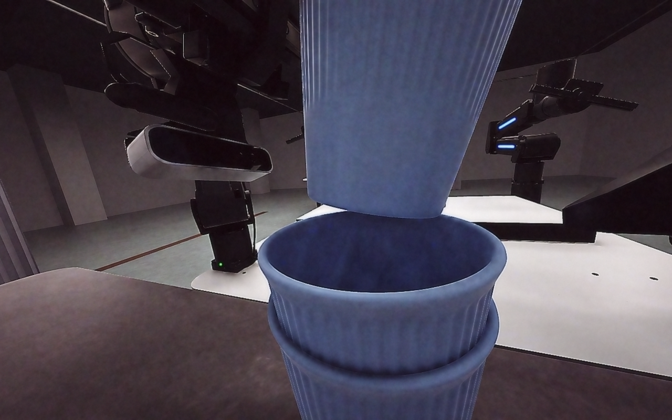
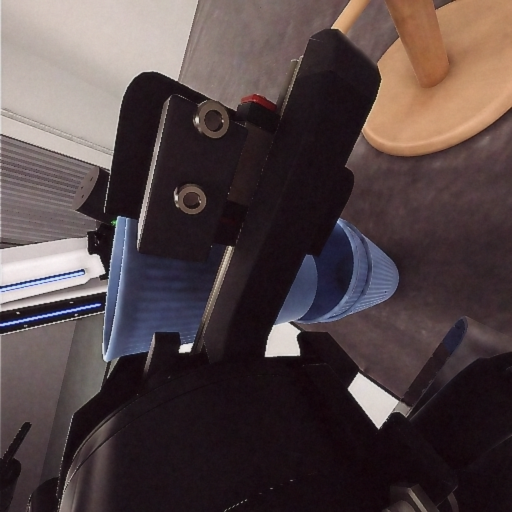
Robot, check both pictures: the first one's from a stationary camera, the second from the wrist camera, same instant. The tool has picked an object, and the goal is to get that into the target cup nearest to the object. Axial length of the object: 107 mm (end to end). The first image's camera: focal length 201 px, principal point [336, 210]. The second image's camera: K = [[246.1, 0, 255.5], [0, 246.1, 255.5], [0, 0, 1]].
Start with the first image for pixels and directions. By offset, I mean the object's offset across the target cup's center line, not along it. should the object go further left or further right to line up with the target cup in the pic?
further left
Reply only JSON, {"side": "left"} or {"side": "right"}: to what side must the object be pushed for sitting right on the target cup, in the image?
{"side": "left"}
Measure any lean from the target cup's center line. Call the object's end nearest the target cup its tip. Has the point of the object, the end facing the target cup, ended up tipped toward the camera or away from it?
Toward the camera
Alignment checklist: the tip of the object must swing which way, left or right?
right
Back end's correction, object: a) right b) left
b
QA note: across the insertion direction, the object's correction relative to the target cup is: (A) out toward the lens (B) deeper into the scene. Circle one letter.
A
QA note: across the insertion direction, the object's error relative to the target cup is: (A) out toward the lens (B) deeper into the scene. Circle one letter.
B
